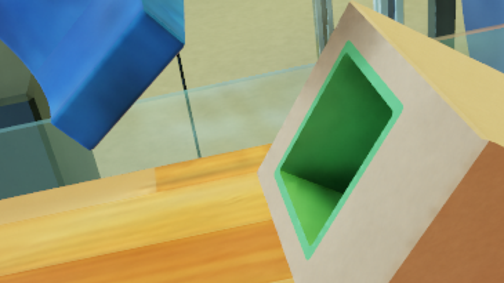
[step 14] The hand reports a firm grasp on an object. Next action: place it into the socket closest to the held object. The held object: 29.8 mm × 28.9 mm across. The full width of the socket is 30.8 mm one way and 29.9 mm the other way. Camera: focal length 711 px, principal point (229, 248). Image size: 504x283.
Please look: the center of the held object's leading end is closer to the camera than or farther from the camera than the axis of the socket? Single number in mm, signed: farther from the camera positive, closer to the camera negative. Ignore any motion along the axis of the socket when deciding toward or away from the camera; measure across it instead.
18.0
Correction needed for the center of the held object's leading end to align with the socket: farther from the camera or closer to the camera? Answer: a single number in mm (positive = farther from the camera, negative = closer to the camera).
-18.0
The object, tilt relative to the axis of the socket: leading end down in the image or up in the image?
down
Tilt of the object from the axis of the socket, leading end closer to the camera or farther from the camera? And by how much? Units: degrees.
farther, 4°
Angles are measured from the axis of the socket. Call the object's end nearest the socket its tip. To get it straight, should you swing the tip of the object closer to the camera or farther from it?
closer
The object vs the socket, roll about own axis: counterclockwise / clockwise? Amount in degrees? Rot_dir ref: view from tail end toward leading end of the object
clockwise, 4°
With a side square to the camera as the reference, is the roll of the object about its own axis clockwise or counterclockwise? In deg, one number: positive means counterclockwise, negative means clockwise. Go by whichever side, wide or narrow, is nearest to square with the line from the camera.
-20
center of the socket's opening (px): (328, 145)
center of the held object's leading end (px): (140, 70)
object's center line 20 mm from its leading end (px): (57, 5)
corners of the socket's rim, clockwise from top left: (345, 51), (394, 112), (310, 248), (279, 170)
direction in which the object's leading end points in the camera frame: [0.74, 0.51, 0.44]
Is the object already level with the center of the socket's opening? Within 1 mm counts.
no
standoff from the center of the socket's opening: 37.0 mm
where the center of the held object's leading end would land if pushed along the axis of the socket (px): (296, 132)
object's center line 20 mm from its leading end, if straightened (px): (43, 32)
